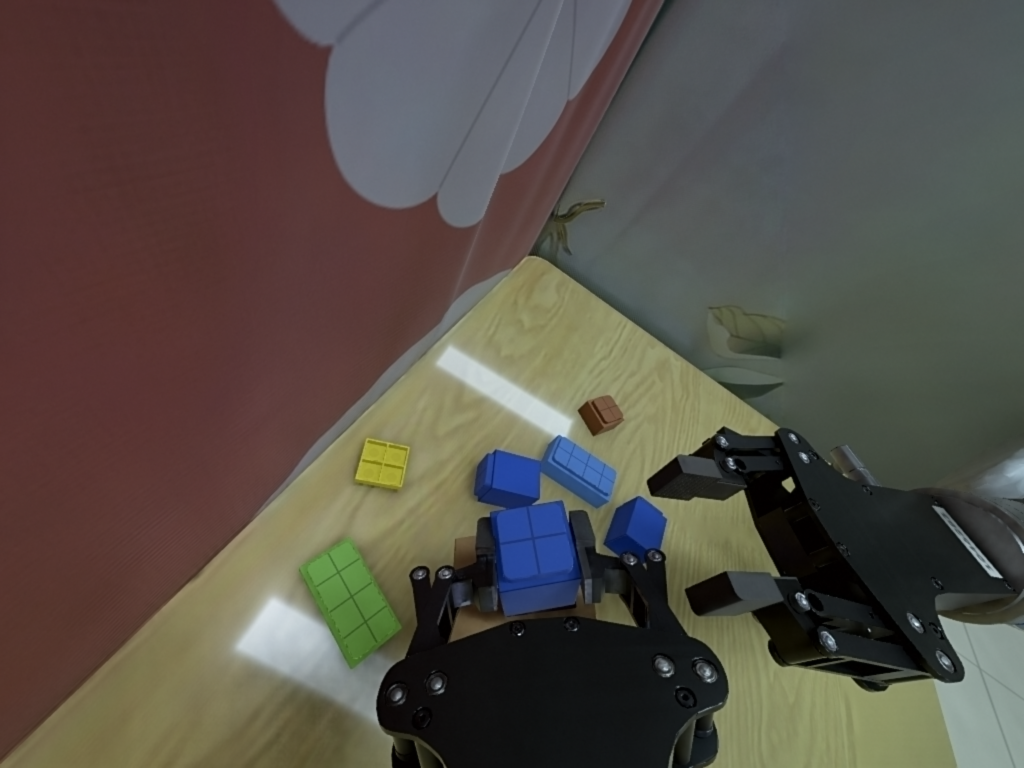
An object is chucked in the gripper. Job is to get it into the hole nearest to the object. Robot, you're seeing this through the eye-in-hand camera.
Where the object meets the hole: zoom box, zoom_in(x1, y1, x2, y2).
zoom_in(470, 510, 650, 690)
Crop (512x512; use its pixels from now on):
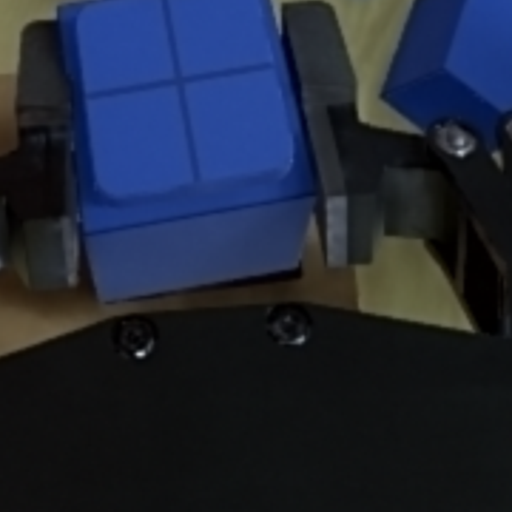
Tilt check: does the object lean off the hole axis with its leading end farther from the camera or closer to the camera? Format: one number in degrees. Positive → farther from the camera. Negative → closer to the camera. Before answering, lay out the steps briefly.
If it were straight, the object would be seen about 24° from end-on
It's seen about 16° from end-on
Its back end leans 24 - 16 = 8° closer to the camera, so its leading end points farther from the camera
Final answer: 8
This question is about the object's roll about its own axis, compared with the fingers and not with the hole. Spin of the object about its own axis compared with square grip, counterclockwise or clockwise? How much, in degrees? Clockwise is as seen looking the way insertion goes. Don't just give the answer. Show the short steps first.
Across its leading end, its midline runs from (86, 194) to (275, 162)
Square in the fingers, that would run from (85, 185) to (277, 170)
So it's rolled about 5° counterclockwise
Final answer: 5° counterclockwise
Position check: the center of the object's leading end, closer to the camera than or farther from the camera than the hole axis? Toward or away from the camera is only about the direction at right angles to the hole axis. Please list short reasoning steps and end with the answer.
Leading end at (181, 178), hole at (192, 187)
Gap along the axis ≈ 14.2 mm
Pushed straight in, it lands at (193, 213)
Its miss has a component of 24.5 px closer to the camera
Scale that way ≈ 5.88 px/mm
Offset = 24.5 / 5.88 = 4.2 mm
Final answer: closer
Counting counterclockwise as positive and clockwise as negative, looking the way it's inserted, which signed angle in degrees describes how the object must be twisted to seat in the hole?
-5°
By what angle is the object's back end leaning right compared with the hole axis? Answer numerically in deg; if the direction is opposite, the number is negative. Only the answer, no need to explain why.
6
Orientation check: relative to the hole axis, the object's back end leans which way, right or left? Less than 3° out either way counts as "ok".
right
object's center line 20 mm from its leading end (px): (180, 137)
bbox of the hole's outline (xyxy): [95, 83, 303, 304]
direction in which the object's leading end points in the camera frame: [0.05, 0.66, 0.75]
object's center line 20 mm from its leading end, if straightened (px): (161, 122)
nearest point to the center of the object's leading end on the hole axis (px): (179, 151)
